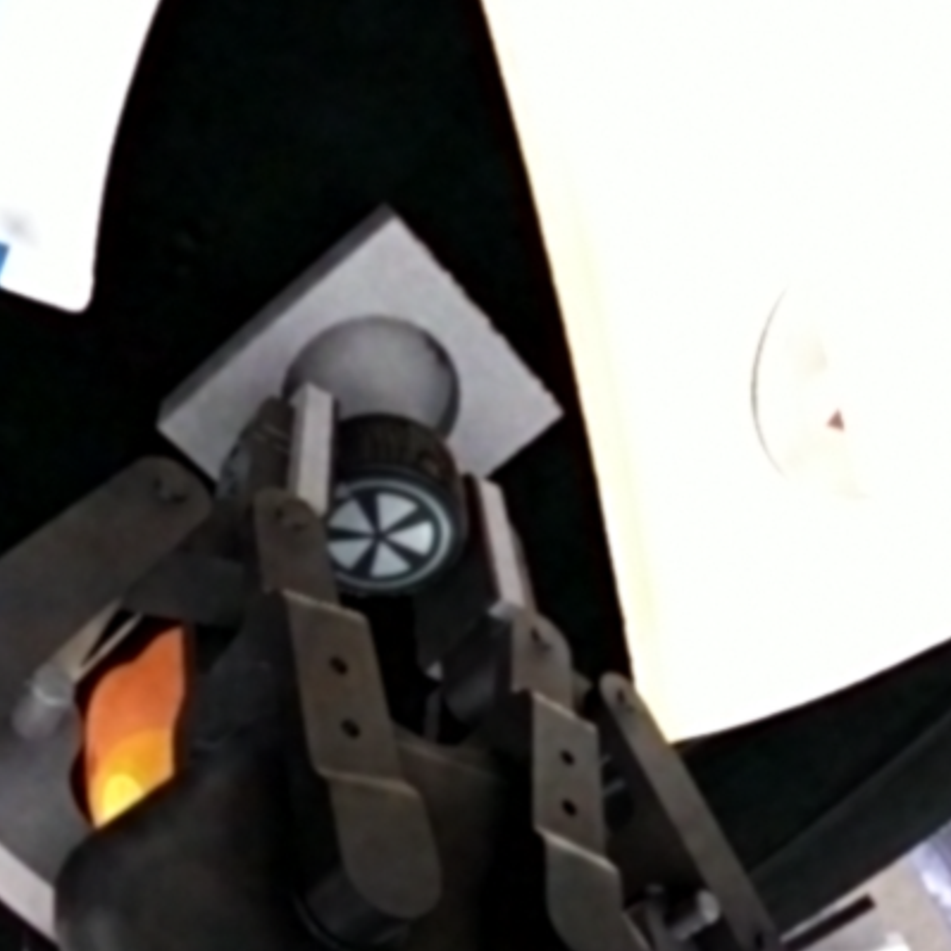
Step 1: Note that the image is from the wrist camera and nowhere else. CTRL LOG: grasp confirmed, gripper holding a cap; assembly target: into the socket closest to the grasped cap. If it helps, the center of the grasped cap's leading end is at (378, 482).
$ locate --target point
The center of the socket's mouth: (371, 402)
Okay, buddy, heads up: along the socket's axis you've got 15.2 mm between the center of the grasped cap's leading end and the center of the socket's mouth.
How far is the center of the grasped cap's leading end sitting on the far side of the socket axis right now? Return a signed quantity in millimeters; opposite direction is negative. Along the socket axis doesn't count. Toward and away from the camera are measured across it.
9.6

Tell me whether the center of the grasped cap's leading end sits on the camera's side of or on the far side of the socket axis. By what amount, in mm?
Far side, 9.6 mm
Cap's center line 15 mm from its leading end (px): (379, 532)
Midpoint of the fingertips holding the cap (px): (376, 488)
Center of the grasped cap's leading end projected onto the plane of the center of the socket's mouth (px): (368, 448)
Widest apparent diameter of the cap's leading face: 165 px
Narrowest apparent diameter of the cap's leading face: 133 px

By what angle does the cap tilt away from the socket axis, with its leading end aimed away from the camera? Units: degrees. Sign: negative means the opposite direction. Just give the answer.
-6.9
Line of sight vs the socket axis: 23.7°
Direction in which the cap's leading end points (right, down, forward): [-0.04, -0.57, 0.82]
